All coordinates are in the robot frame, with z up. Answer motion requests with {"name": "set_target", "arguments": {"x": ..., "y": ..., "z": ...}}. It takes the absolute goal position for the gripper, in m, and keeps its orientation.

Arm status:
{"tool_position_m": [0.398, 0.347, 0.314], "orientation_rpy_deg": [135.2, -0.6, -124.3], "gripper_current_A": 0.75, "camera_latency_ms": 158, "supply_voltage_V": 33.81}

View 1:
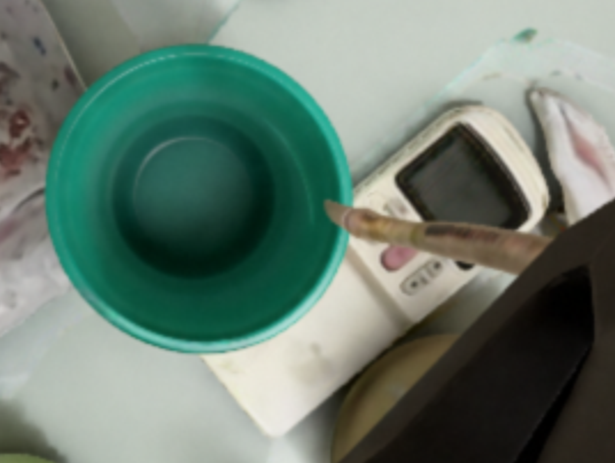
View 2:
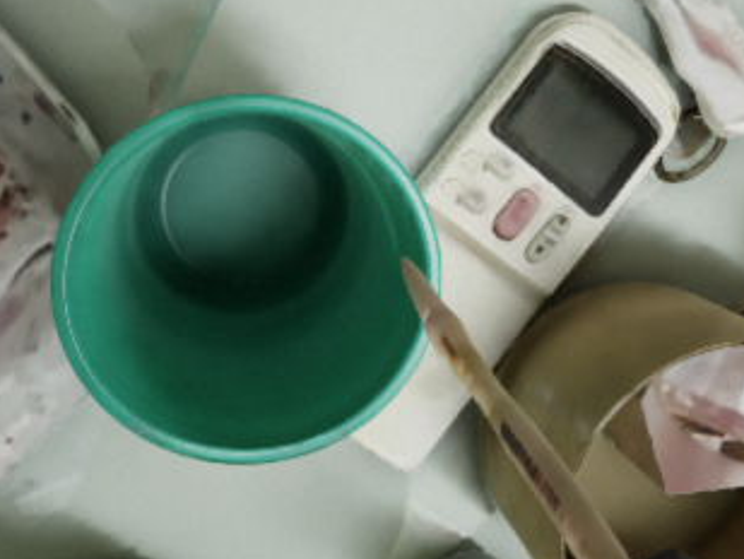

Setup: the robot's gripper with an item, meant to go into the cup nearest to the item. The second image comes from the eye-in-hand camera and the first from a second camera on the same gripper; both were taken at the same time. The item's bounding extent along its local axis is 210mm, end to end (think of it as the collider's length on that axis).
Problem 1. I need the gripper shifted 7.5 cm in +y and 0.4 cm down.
{"name": "set_target", "arguments": {"x": 0.398, "y": 0.422, "z": 0.310}}
